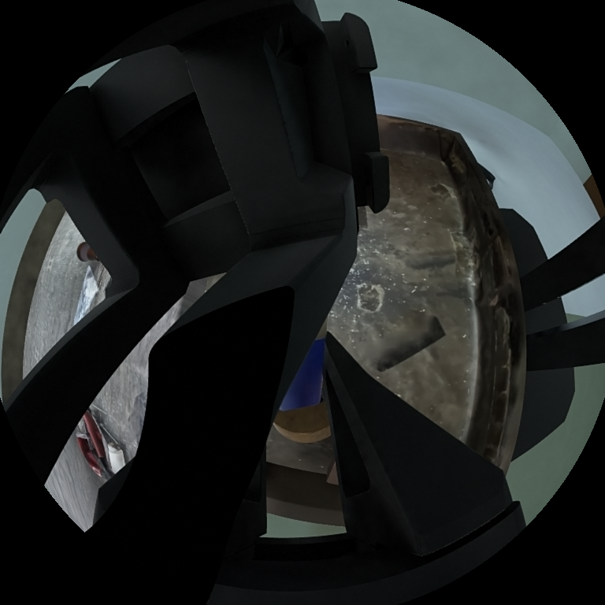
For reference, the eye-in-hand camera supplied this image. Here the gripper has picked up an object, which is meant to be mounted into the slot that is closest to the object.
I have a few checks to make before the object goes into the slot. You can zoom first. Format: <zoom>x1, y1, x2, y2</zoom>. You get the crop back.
<zoom>250, 340, 370, 460</zoom>
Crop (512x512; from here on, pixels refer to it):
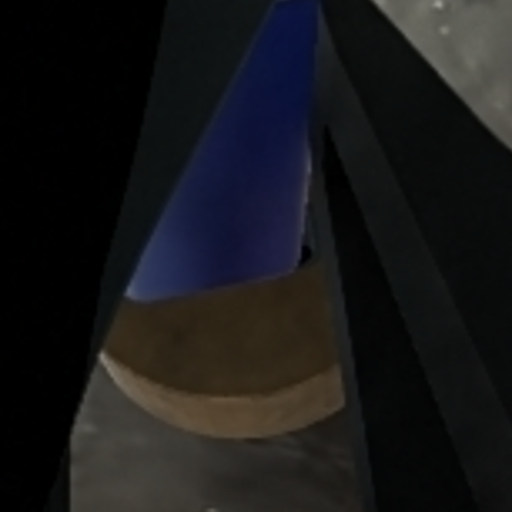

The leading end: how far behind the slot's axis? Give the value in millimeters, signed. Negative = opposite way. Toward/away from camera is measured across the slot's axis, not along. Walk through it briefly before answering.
Leading end at (206, 259), slot at (234, 238)
Gap along the axis ≈ 20.2 mm
Pushed straight in, it lands at (223, 321)
Its miss has a component of 77.9 px toward the viewer
Scale that way ≈ 5.46 px/mm
Offset = 77.9 / 5.46 = 14.3 mm
=> -14.3

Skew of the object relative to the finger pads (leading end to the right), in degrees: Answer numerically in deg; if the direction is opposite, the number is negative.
0

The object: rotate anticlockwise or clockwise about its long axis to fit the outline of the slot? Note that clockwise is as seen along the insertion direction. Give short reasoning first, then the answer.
Across its leading end, its midline runs from (121, 273) to (290, 242)
Matched to the slot, that would run from (120, 259) to (293, 256)
So it's rolled about 11° anticlockwise
=> clockwise

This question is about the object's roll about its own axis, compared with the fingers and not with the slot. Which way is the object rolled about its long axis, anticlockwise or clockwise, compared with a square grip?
anticlockwise

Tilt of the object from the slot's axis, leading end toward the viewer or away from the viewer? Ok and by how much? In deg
away, 8 deg

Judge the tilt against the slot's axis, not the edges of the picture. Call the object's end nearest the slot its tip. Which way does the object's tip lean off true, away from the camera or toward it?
Away
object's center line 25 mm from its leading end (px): (200, 175)
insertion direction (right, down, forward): [0.11, 0.81, 0.57]
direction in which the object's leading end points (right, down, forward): [0.01, 0.75, 0.67]
